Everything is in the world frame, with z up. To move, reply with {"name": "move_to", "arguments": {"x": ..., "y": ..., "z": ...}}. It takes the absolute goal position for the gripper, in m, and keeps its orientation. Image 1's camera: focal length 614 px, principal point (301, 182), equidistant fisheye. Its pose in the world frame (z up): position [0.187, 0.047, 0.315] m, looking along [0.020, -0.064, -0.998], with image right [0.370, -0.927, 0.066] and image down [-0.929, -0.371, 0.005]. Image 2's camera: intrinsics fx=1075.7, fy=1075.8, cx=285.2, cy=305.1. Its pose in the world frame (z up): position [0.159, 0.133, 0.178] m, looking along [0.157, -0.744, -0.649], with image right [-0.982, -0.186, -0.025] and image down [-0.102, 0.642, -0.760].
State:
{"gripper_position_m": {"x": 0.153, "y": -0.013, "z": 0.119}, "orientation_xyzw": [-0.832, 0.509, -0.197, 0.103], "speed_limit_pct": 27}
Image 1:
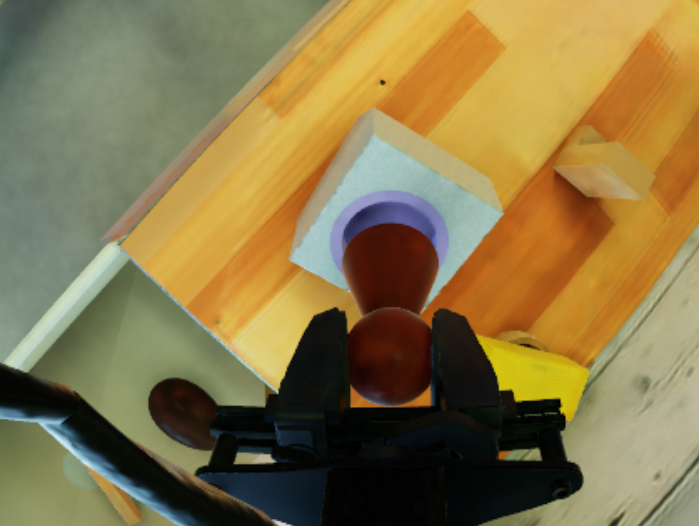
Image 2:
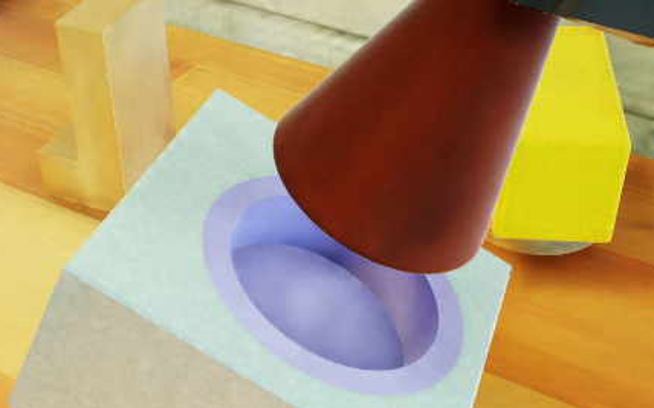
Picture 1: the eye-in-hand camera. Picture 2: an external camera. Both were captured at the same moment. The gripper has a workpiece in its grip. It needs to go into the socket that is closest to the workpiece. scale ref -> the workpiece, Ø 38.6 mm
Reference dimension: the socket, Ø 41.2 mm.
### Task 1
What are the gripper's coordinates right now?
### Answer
{"x": 0.153, "y": -0.013, "z": 0.119}
